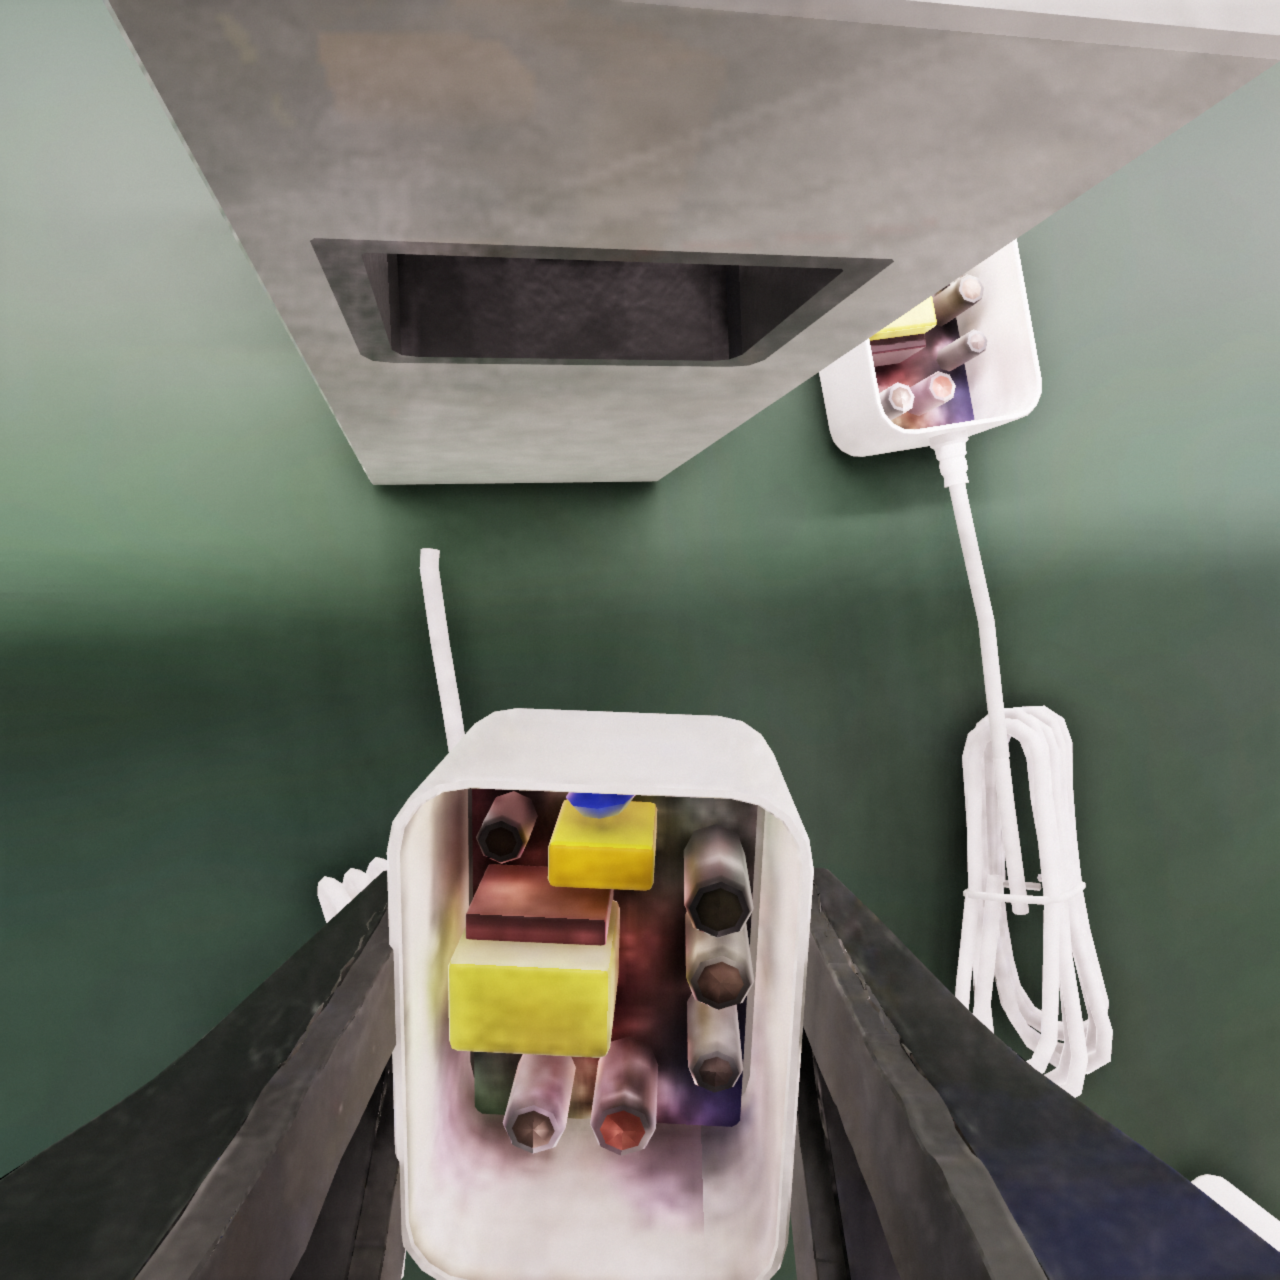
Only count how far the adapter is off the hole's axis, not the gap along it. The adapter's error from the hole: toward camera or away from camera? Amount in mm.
Away from camera, 1.9 mm.
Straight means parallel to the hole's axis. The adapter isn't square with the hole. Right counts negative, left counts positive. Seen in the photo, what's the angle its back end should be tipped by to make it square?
-4°
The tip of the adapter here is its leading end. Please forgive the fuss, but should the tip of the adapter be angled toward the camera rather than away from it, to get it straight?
No
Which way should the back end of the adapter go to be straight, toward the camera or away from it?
Toward the camera, by 10°.
